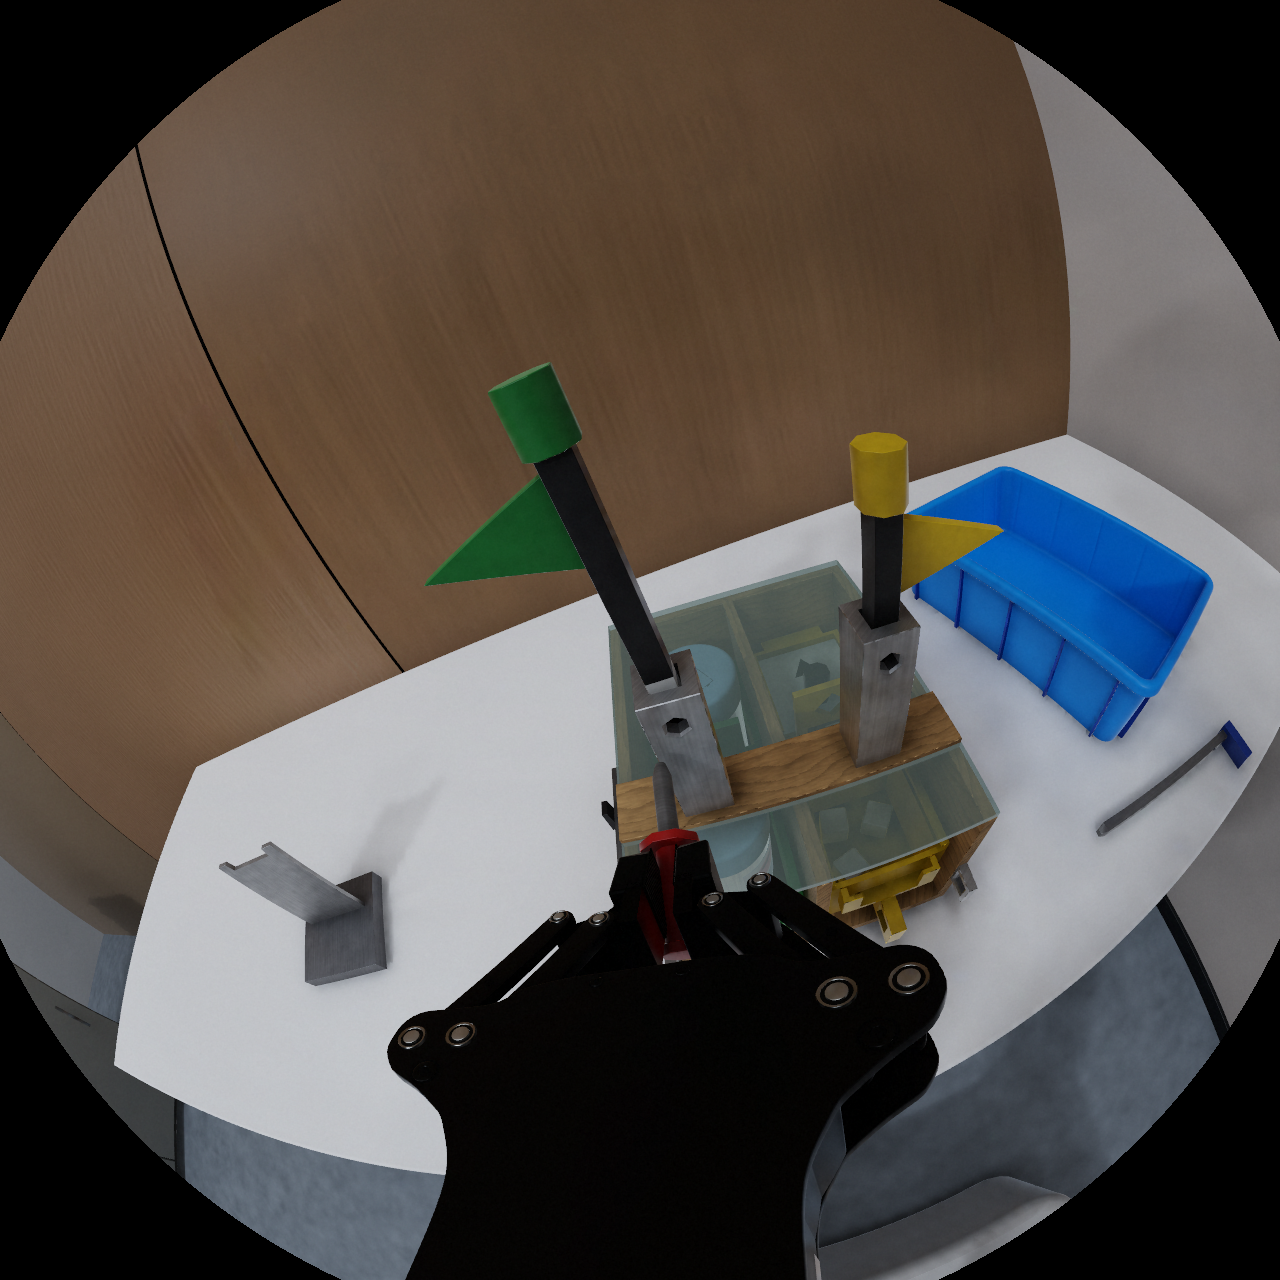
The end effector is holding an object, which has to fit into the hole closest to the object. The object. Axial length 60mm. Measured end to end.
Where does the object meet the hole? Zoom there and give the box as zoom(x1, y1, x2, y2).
zoom(550, 690, 710, 850)
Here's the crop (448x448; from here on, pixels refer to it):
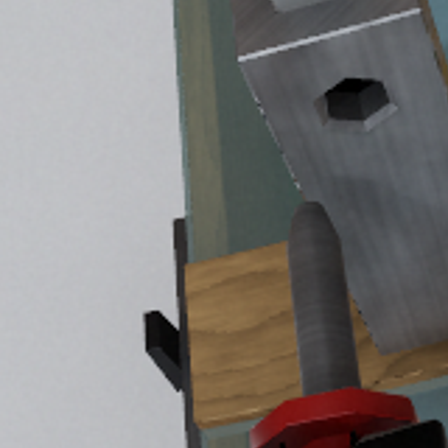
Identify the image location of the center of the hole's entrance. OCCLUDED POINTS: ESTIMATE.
[355, 104]
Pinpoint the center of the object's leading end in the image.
[308, 207]
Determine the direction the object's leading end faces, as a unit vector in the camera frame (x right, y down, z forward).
[-0.08, -0.64, 0.76]
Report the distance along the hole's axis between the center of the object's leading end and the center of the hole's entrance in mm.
6.5 mm
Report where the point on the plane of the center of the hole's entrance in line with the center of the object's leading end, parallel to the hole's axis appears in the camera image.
[302, 162]
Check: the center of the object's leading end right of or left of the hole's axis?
left
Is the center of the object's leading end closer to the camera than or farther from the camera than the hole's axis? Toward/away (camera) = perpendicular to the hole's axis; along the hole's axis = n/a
farther
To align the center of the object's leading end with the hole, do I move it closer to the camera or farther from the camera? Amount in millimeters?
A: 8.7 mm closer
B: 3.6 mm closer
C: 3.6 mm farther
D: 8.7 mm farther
A
